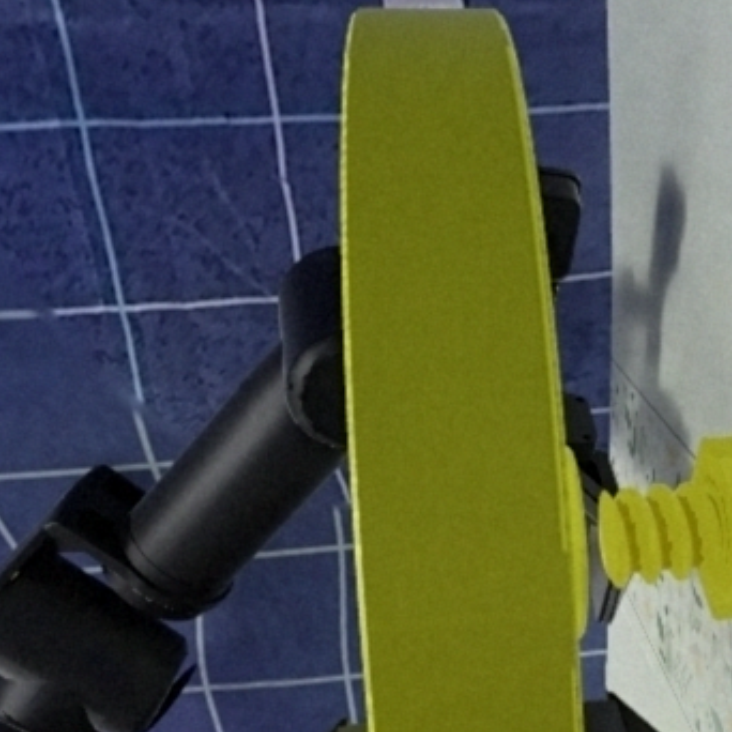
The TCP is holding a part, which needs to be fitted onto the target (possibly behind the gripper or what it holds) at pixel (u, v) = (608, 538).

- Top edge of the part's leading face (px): (566, 446)
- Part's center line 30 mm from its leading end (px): (430, 552)
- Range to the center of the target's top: 18.6 cm

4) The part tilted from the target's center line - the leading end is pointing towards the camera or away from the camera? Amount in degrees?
Towards, 1.7°

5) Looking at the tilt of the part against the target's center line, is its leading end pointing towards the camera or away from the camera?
Towards
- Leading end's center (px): (572, 542)
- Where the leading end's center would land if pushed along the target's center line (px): (610, 538)

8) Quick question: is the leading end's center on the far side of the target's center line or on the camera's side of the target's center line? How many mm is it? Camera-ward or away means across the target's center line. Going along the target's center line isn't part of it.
Hard to tell from this view: probably between 10.0 mm to the camera's side and 0.0 mm. I'd look again from closer, or from another side.
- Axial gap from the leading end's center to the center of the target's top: 8.3 mm
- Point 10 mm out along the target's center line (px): (562, 542)
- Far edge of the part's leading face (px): (561, 543)
